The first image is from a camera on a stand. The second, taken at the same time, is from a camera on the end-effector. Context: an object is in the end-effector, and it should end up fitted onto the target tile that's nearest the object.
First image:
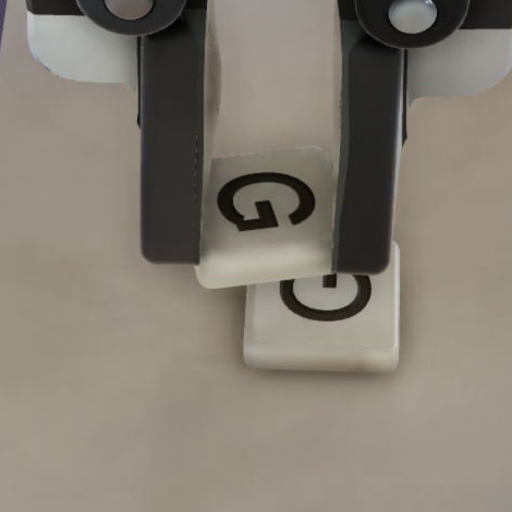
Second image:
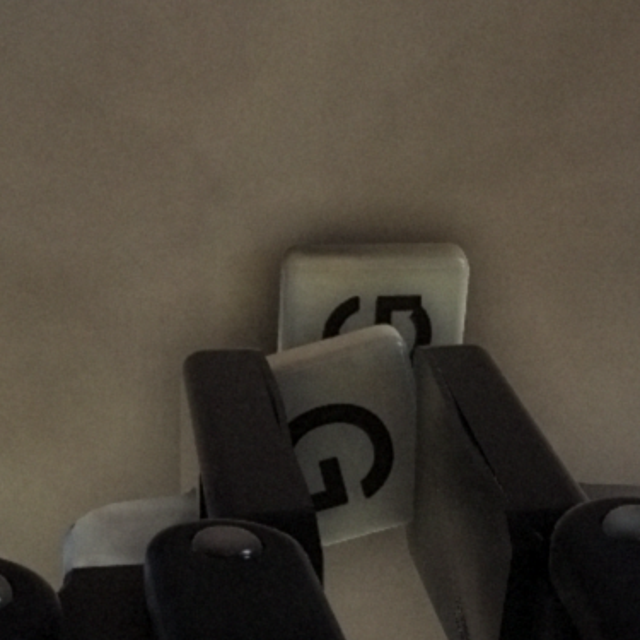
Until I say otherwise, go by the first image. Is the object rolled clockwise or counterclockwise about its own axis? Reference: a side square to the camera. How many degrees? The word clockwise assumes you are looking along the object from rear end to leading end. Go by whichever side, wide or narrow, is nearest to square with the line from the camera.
counterclockwise, 14°
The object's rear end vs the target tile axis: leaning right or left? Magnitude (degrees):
right, 1°
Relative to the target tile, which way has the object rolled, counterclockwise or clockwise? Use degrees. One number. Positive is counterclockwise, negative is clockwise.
15
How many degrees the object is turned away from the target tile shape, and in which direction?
15° counterclockwise
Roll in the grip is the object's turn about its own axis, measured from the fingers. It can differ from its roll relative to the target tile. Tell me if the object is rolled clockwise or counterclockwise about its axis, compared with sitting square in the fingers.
counterclockwise
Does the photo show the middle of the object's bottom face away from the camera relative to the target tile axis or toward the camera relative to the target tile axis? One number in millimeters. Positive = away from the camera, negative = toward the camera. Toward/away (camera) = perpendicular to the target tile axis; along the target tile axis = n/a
-2
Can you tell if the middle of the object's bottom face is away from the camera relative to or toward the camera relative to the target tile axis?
toward
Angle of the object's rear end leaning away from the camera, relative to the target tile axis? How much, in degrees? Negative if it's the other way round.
10
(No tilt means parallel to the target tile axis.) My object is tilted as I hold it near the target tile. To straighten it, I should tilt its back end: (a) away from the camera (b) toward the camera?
b
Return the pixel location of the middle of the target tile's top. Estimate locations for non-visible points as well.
[322, 291]
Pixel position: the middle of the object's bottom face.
[263, 230]
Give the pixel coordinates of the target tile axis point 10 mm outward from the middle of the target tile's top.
[324, 240]
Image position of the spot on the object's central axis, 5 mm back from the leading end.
[264, 198]
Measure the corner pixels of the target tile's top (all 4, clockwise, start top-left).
[249, 229], [400, 234], [399, 355], [242, 349]
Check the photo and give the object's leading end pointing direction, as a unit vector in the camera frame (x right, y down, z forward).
[0.01, 0.79, 0.62]
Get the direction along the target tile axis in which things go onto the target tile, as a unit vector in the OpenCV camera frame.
[0.05, 0.67, 0.74]
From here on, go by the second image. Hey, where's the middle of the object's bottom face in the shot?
[321, 435]
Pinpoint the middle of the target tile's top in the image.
[373, 342]
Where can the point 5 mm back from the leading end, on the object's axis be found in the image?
[330, 452]
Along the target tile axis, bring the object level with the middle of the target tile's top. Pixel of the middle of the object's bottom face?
[302, 366]
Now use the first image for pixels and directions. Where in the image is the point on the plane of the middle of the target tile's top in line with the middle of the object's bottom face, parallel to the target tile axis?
[263, 305]
